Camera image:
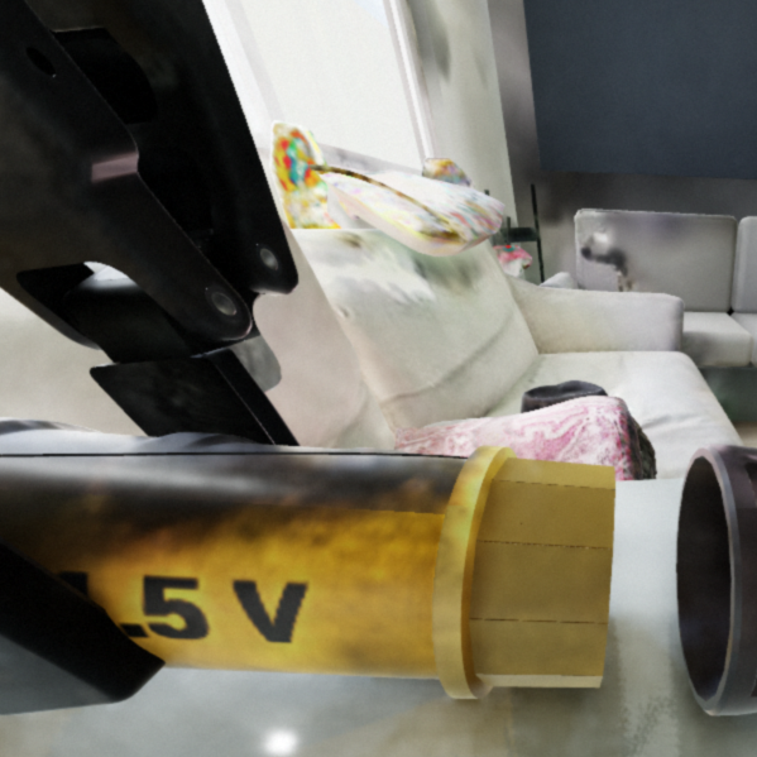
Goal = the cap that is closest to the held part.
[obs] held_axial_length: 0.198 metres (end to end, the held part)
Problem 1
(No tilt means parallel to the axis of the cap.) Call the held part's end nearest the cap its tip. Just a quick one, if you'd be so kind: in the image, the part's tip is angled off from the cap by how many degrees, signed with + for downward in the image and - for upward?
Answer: +3°

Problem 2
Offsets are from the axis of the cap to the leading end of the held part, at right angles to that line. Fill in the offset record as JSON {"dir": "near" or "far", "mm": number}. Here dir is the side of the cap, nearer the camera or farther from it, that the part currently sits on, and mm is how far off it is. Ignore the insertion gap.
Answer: {"dir": "far", "mm": 7}

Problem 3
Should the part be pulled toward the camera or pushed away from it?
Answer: pulled

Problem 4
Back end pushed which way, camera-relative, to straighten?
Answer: Away from the camera.

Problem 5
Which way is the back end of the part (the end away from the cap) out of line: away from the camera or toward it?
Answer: Toward it

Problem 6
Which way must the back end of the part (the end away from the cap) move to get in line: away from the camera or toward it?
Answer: Away from the camera
